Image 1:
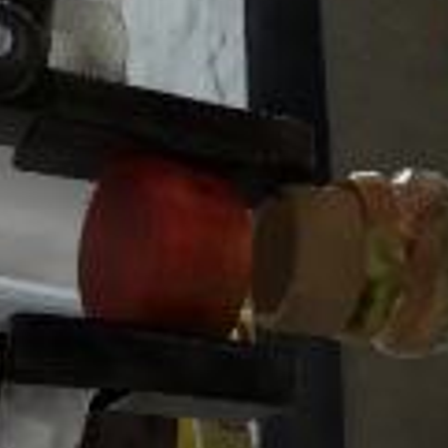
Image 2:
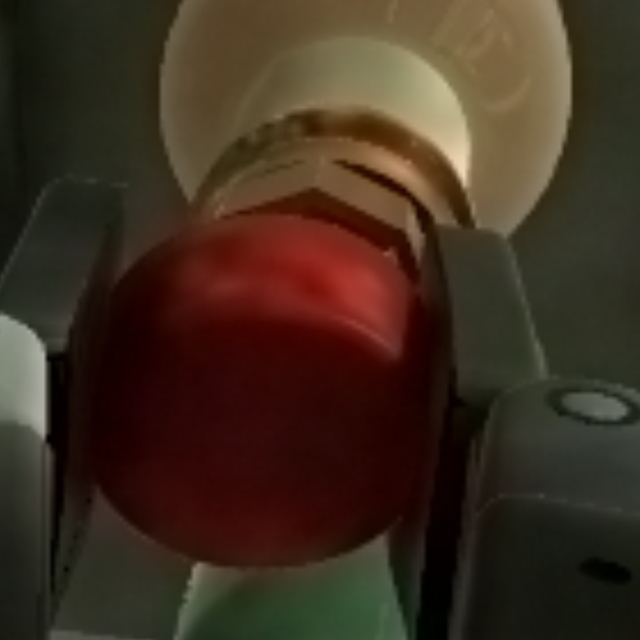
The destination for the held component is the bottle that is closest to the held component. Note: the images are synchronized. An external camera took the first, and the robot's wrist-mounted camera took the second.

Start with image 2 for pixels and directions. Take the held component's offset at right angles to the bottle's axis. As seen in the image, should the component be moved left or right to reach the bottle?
Right

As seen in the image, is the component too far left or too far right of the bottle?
Too far left

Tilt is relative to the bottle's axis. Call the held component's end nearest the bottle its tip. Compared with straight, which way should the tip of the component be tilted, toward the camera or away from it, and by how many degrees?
Away from the camera, 13°

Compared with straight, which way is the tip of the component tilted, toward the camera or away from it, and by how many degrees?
Toward the camera, 13°

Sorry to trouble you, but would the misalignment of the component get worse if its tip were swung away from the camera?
No
